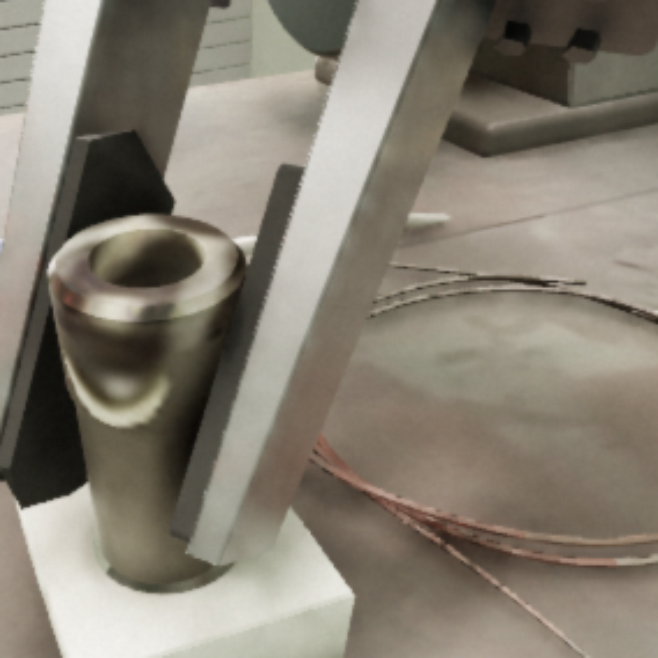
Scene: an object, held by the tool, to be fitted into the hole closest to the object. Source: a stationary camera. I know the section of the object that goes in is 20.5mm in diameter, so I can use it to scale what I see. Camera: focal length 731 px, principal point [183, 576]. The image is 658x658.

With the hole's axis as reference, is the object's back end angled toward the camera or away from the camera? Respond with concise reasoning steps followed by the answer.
If it were straight, the object would be seen about 47° from end-on
It's seen about 43° from end-on
Its back end leans 47 - 43 = 4° toward the camera, so its lower end points away from the camera
So: toward

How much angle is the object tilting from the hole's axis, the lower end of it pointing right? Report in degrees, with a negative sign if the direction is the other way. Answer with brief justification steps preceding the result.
Lower end at [164, 532]
30 mm back along its center line: [151, 367]
If it were straight, that would be at [149, 357]
The difference has a component of 0.7 px right
At about 8.06 px/mm, that's 0.7 / 8.06 = 0.1 mm
Its back end leans asin(0.1 / 30) = 0° that way
So: 0
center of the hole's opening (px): [167, 538]
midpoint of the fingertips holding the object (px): [128, 506]
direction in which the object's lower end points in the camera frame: [0.03, 0.63, 0.78]
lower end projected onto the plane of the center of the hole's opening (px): [164, 538]
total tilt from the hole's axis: 4°
